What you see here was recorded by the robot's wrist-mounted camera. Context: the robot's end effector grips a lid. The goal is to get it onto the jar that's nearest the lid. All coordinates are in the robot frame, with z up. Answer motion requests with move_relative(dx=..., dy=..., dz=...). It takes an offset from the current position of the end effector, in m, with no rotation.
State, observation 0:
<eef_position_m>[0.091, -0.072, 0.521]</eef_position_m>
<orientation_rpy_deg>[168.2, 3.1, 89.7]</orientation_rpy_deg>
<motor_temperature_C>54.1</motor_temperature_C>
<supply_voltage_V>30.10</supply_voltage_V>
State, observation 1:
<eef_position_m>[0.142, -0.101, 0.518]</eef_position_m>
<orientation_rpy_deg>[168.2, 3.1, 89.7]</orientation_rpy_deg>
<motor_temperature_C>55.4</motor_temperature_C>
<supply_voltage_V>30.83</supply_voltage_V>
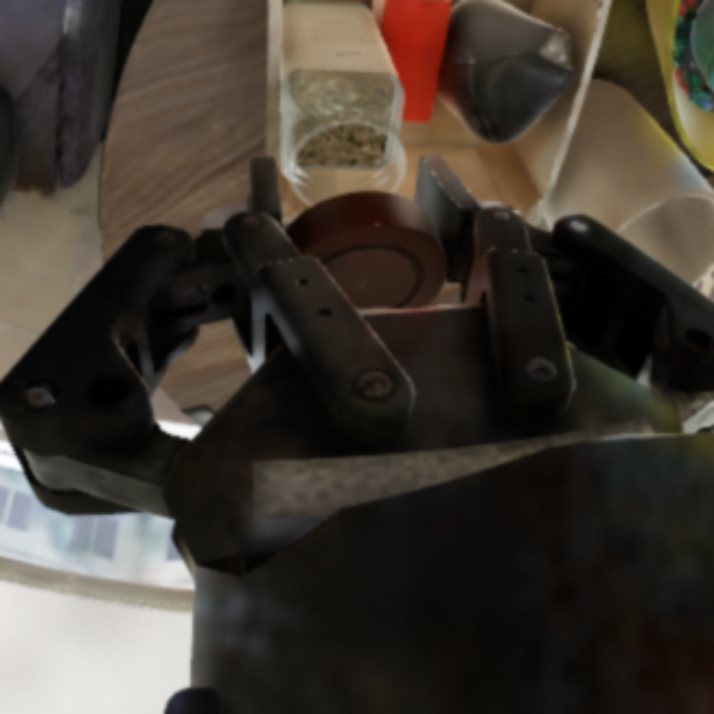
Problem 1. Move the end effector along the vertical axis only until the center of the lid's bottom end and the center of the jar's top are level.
move_relative(dx=0.000, dy=0.000, dz=-0.037)
